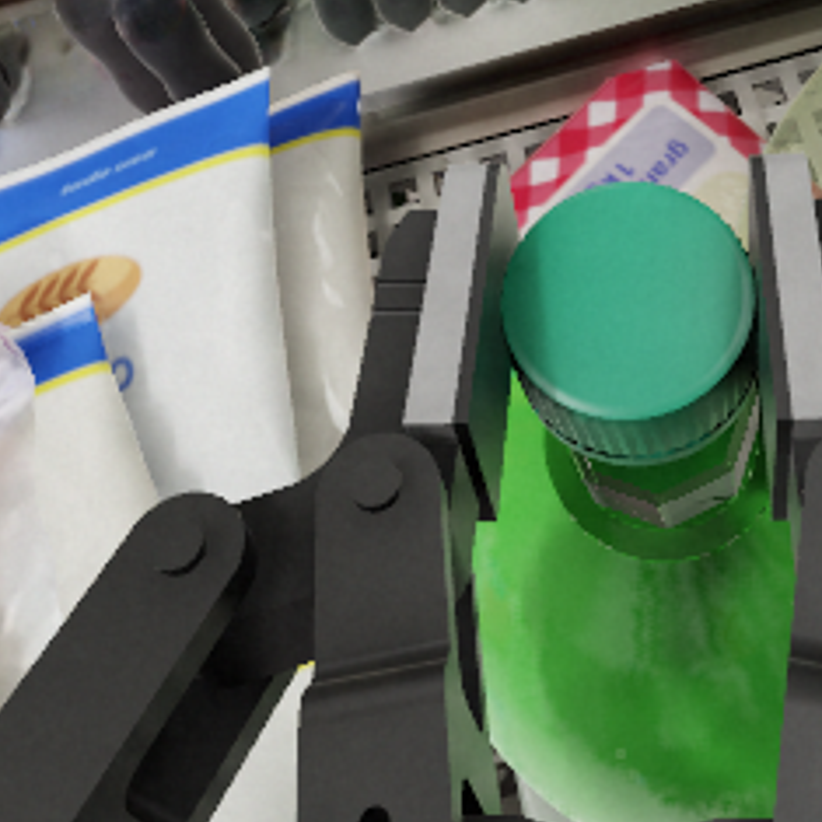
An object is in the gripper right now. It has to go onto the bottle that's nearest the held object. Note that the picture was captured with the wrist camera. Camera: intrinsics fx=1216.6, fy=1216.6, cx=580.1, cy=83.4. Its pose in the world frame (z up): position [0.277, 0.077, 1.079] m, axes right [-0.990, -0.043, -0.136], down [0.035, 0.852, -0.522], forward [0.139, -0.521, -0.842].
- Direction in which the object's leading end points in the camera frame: [0.12, 0.53, 0.84]
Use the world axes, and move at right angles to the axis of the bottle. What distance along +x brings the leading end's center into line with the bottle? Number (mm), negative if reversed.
-2.0
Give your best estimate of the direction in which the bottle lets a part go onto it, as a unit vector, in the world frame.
[0.00, 0.00, -1.00]
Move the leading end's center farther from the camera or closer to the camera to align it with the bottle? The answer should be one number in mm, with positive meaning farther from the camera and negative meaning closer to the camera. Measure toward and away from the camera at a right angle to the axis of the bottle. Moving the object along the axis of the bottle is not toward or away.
-7.0
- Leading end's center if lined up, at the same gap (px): (652, 393)
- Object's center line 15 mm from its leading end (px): (626, 296)
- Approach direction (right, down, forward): [0.14, 0.52, 0.84]
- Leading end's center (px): (637, 341)
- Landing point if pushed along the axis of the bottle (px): (639, 347)
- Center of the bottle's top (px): (654, 398)
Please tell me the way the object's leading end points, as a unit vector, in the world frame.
[0.01, 0.01, -1.00]
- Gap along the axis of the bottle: 2.3 mm
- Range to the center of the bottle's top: 15.9 cm
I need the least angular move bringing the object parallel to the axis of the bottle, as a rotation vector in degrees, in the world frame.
[-1, 1, 0]
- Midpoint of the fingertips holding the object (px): (630, 243)
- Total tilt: 1 degree
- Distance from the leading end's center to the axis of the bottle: 7.0 mm
